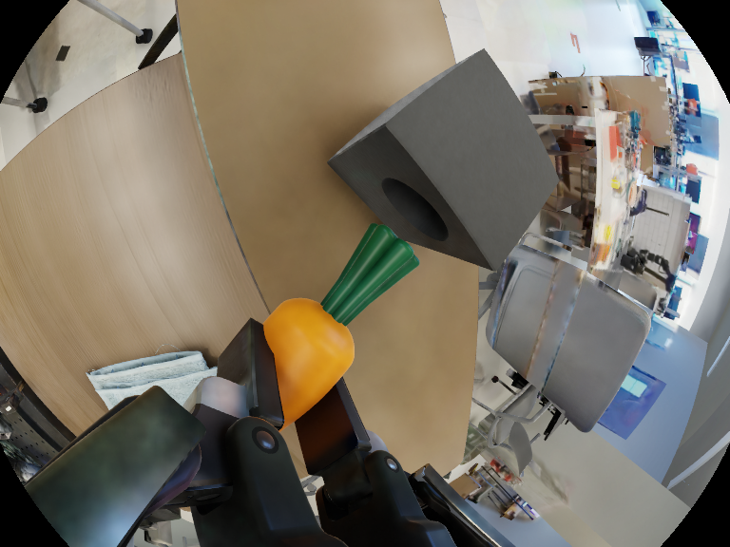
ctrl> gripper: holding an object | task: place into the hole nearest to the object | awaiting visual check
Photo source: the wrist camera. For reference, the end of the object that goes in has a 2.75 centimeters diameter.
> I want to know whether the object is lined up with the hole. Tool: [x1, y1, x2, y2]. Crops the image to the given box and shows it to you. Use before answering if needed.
[250, 120, 540, 410]
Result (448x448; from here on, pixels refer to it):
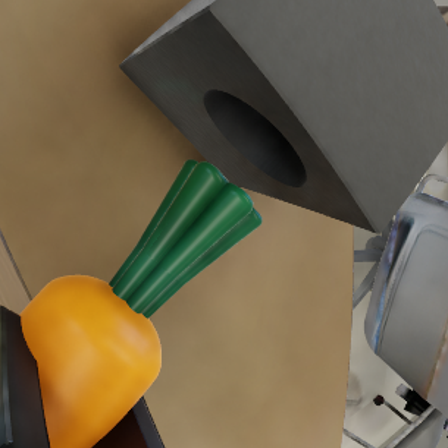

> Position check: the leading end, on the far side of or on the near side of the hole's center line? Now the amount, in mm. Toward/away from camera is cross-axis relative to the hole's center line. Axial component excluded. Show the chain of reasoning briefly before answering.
Leading end at [229, 185], hole at [253, 140]
Gap along the axis ≈ 12.1 mm
Pushed straight in, it lands at [266, 145]
Its miss has a component of 5.3 px to the near side
Scale that way ≈ 1.47 px/mm
Offset = 5.3 / 1.47 = 3.6 mm
Answer: near side, 3.6 mm

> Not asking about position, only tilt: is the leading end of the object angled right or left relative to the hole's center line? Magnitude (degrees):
left, 2°
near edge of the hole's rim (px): [269, 121]
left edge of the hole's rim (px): [203, 95]
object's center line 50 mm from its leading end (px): [71, 365]
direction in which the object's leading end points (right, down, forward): [0.66, -0.75, 0.04]
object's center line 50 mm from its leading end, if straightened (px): [66, 359]
